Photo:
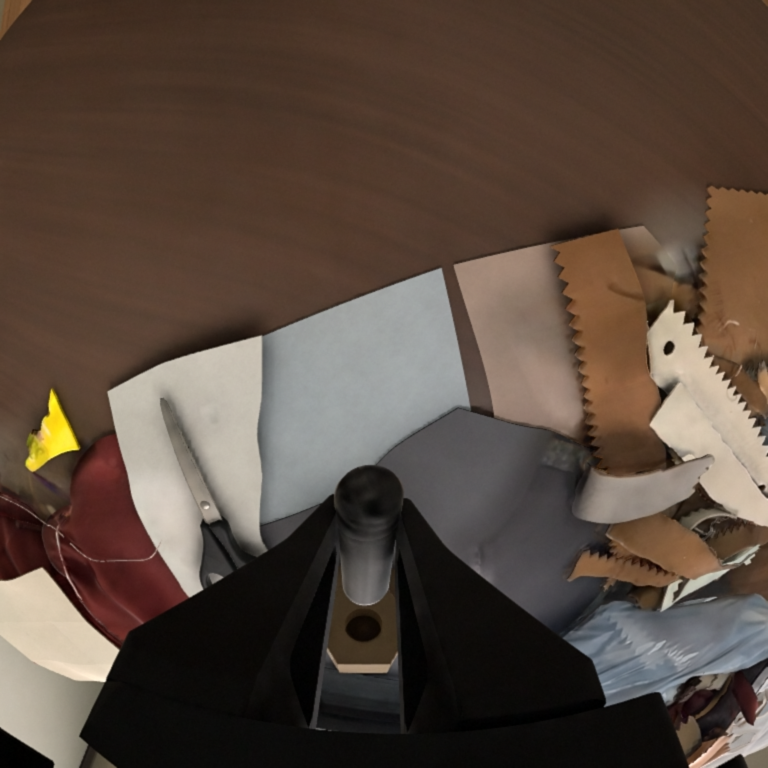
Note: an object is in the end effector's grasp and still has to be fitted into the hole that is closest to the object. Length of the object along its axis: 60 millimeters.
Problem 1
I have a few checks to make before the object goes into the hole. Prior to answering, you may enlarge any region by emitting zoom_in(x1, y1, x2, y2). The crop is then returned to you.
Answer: zoom_in(210, 470, 430, 690)
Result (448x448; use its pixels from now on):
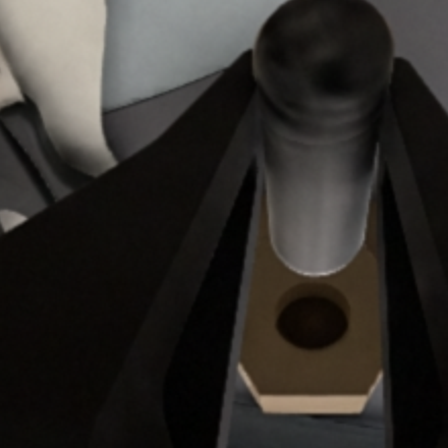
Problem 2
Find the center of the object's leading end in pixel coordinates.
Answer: (315, 242)
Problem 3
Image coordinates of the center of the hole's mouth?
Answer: (312, 314)
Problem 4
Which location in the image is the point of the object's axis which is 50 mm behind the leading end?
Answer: (318, 80)
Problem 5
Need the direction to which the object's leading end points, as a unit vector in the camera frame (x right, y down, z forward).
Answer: [-0.05, 0.81, 0.58]
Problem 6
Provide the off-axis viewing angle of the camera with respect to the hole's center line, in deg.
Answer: 16.1°
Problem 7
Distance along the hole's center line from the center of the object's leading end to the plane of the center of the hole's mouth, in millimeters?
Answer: 64.4 mm
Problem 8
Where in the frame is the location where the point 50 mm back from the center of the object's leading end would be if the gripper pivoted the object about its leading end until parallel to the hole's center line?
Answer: (323, 100)
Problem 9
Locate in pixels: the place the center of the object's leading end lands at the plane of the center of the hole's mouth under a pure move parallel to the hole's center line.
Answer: (310, 332)
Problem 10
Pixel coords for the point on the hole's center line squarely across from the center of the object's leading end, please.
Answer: (318, 219)
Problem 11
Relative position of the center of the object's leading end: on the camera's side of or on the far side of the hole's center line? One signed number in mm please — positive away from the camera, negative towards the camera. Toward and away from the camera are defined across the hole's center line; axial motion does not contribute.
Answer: -4.7
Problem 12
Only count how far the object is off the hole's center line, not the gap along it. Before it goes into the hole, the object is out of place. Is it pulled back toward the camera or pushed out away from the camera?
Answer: Pulled back
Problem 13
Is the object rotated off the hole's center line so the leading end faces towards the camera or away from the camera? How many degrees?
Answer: Towards, 3.6°
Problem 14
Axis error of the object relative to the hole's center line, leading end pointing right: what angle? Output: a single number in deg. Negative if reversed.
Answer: 0.9
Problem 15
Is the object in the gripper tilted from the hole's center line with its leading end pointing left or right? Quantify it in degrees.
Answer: Right, 0.9°
